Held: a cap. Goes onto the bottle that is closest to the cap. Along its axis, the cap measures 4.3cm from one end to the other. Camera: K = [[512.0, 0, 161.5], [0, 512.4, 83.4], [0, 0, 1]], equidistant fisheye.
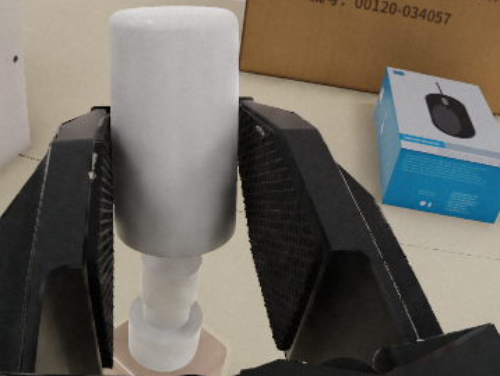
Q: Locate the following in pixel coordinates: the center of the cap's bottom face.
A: (175, 226)
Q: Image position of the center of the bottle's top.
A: (171, 254)
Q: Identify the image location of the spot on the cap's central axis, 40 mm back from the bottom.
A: (173, 24)
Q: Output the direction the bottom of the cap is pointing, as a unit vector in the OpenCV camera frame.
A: [0.02, 0.98, 0.22]
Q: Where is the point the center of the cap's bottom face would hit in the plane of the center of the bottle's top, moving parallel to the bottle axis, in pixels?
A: (169, 283)
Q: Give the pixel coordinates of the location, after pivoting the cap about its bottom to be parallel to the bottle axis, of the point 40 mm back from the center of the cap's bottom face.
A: (192, 39)
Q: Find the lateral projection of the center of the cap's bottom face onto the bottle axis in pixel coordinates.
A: (177, 198)
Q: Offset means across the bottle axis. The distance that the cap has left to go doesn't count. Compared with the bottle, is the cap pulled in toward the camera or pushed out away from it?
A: Pulled in
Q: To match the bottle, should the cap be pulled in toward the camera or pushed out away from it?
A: Pushed out
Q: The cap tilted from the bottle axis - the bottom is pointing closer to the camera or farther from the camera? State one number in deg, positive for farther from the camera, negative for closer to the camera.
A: -14
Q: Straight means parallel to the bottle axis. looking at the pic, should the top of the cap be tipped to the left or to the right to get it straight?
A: right
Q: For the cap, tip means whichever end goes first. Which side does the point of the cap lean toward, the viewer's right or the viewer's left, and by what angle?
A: The viewer's right, 5°
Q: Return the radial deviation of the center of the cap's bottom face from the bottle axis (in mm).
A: 9.0 mm
